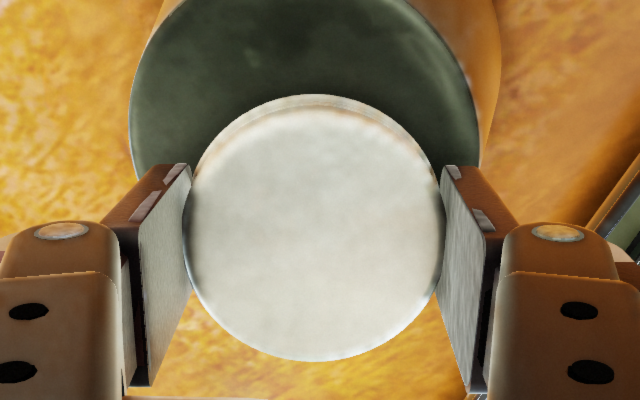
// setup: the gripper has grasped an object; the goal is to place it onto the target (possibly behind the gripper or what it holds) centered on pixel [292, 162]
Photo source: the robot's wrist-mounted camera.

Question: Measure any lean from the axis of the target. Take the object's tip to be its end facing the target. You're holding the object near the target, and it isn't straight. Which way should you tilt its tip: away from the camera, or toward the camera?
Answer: toward
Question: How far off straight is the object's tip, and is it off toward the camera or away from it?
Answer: 19°, away from the camera
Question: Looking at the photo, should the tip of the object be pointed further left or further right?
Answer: It should be pointed further right.
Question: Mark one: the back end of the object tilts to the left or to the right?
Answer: right
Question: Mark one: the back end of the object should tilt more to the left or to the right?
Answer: left
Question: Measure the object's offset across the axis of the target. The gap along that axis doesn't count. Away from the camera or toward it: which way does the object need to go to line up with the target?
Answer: toward
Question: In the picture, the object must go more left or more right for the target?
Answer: More left
